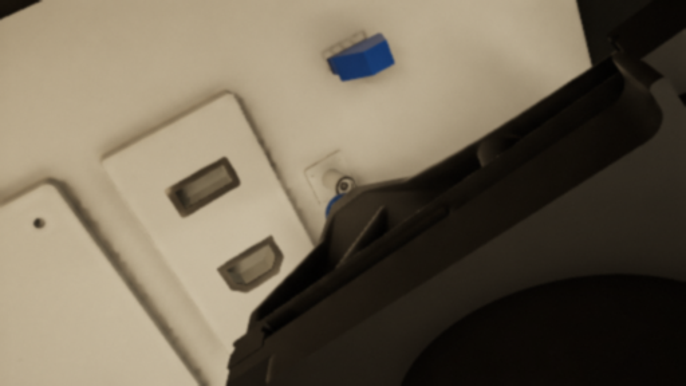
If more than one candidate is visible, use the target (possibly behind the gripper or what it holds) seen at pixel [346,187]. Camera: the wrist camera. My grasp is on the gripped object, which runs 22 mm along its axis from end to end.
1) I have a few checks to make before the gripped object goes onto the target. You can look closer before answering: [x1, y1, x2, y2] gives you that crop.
[260, 120, 400, 260]
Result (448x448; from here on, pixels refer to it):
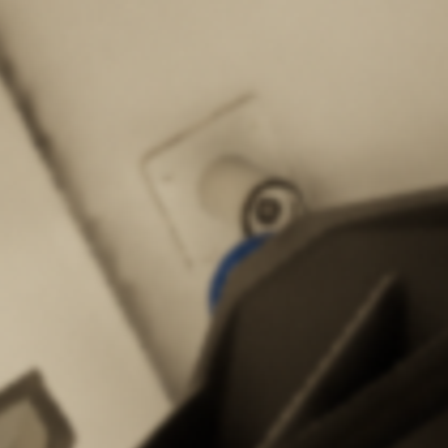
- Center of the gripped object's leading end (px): (269, 294)
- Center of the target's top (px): (275, 215)
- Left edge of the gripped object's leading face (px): (206, 301)
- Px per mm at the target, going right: 7.7
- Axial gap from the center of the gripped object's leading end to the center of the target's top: 13.5 mm
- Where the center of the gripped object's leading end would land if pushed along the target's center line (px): (224, 263)
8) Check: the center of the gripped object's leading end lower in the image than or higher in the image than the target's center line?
Lower
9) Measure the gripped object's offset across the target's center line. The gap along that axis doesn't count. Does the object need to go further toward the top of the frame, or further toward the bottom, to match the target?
Further toward the top
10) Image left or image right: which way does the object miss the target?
Image left
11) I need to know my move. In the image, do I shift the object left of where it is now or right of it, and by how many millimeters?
Right of it, 6.7 mm
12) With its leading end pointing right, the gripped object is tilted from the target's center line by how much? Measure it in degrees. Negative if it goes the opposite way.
+5
